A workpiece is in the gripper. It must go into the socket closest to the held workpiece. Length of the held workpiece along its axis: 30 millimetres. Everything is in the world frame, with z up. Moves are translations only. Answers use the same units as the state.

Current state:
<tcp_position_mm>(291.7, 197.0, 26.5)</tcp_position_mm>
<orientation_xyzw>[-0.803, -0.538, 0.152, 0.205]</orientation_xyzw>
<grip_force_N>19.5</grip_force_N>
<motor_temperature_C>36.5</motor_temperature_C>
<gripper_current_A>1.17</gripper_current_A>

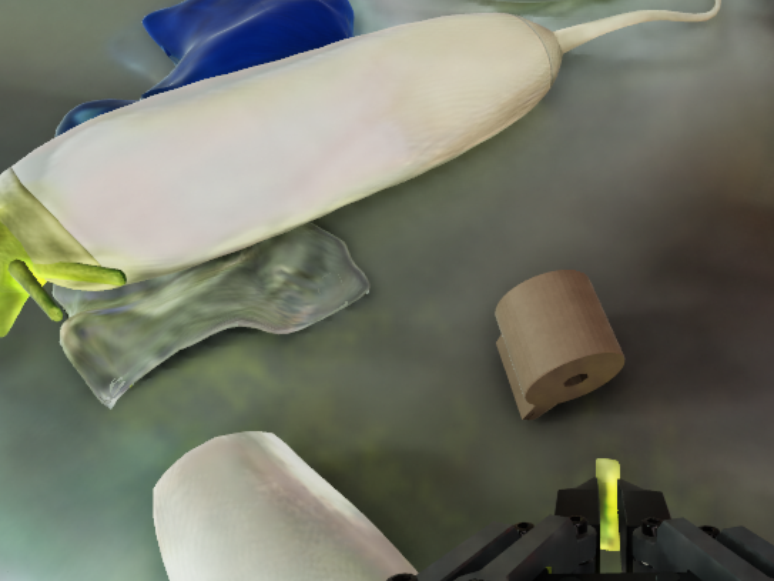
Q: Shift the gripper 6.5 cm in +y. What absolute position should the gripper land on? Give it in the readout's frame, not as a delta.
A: (291.7, 262.0, 26.5)
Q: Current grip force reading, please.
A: 19.5 N
